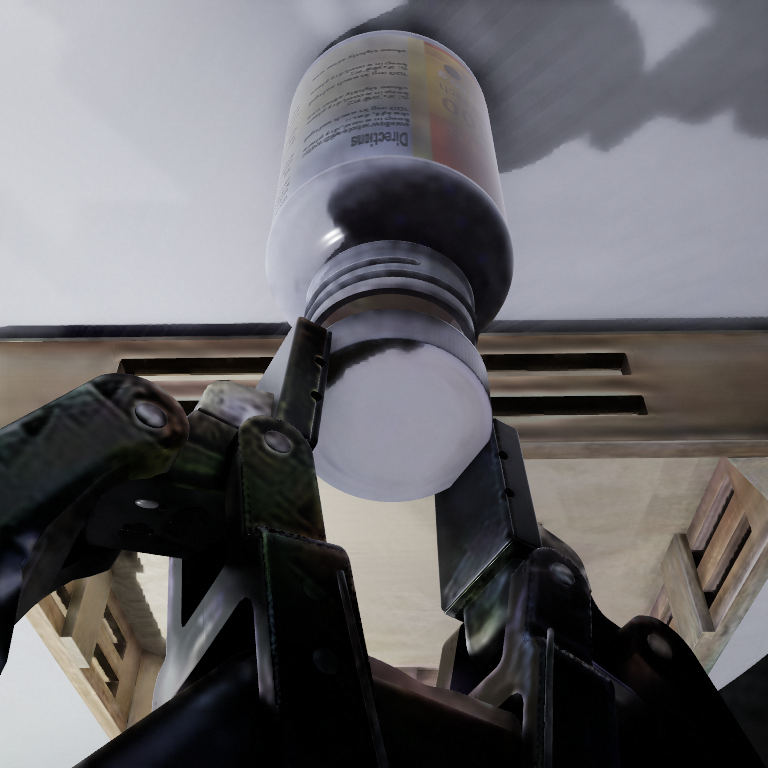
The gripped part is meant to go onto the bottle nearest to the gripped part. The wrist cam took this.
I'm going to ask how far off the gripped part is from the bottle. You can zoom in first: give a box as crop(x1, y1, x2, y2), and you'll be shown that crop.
crop(220, 220, 500, 500)
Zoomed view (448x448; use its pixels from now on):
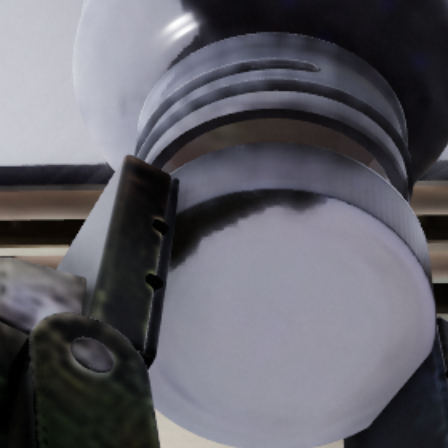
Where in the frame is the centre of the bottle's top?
(272, 213)
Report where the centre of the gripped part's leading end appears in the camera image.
(274, 278)
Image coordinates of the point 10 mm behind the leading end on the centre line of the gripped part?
(273, 324)
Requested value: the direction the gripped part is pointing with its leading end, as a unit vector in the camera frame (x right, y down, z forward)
[0.01, -0.54, 0.84]
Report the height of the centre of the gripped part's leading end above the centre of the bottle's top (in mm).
6.1
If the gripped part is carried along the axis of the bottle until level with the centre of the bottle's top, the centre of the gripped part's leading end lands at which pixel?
(273, 244)
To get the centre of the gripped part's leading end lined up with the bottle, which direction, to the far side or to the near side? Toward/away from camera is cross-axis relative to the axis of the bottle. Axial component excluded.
Near side
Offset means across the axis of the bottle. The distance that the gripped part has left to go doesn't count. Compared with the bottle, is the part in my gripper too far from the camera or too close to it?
It's too far from the camera.
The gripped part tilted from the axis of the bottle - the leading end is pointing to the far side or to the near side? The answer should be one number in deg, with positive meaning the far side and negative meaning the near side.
13
